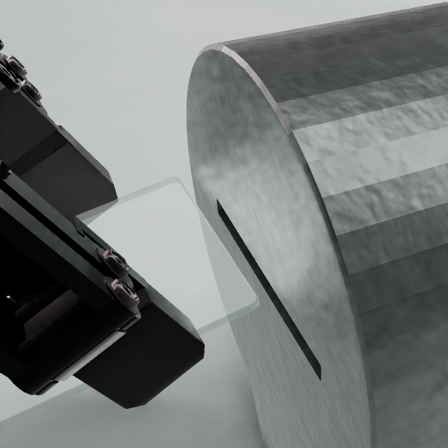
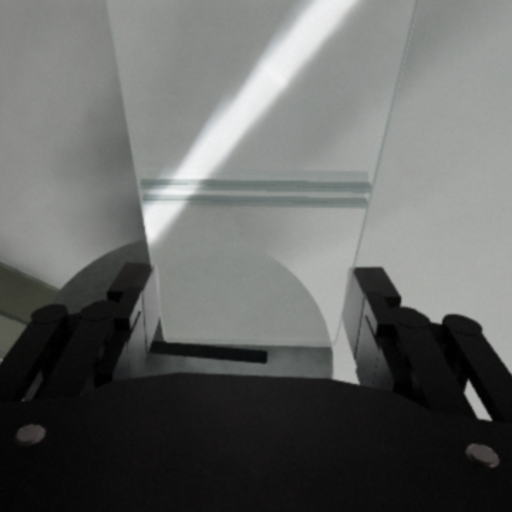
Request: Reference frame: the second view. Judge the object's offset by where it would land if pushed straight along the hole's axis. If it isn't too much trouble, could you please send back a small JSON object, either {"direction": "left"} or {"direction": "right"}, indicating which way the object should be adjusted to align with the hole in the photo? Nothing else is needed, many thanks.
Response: {"direction": "left"}

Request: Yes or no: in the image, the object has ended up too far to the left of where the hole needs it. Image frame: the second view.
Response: No

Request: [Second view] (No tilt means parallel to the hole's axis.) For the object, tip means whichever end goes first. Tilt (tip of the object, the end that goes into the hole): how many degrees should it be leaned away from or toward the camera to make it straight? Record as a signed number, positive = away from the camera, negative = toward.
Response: 10°

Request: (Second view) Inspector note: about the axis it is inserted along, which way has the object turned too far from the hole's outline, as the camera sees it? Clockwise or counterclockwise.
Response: counterclockwise
